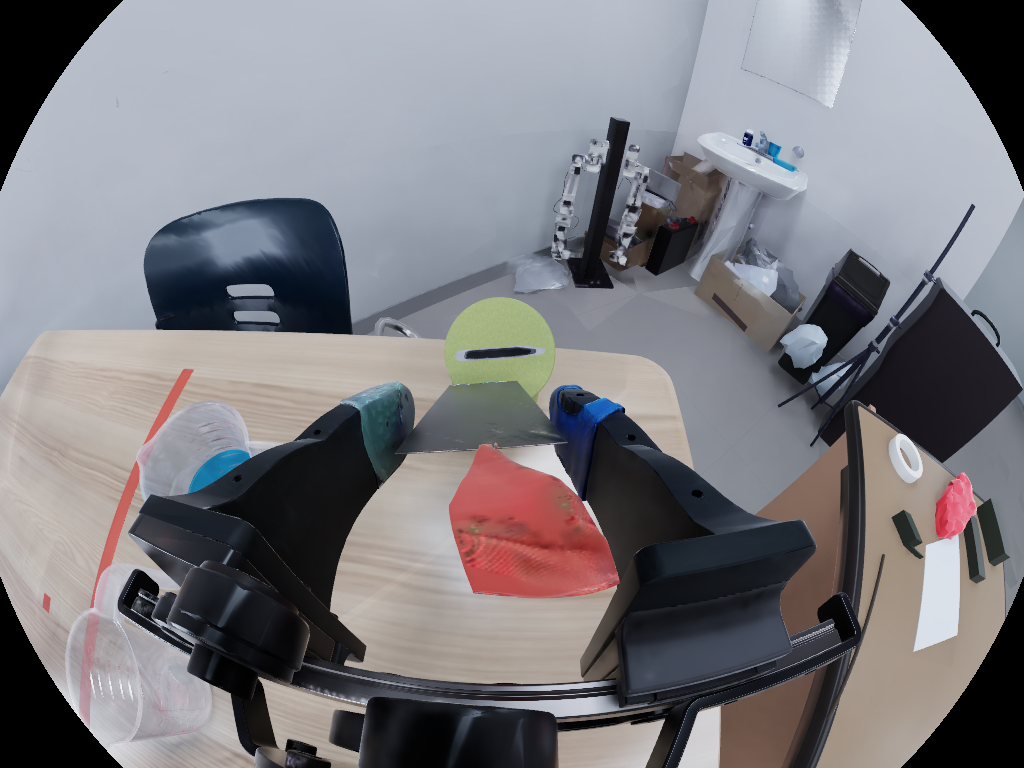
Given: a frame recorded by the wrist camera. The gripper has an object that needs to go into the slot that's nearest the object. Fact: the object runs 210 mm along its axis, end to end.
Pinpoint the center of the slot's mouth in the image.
(500, 352)
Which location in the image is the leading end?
(483, 383)
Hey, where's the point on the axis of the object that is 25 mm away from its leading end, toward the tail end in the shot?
(483, 387)
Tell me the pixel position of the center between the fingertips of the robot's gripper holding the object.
(482, 385)
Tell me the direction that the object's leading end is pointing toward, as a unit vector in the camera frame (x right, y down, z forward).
[-0.09, -0.10, 0.99]
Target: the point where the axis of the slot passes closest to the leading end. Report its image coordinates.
(501, 353)
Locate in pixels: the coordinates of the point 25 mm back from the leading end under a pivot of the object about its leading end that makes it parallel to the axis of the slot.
(482, 387)
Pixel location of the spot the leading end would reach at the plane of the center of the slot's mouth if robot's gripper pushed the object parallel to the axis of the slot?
(483, 381)
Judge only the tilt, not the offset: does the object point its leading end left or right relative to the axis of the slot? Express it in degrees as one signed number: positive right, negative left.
-1
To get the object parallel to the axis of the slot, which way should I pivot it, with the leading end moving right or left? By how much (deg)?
1° right
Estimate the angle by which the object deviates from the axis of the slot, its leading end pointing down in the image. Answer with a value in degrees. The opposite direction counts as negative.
-1
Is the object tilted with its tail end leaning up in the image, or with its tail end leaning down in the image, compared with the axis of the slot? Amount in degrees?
1° down
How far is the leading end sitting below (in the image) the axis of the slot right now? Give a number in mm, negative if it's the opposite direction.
19.5
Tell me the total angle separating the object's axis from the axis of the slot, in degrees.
2
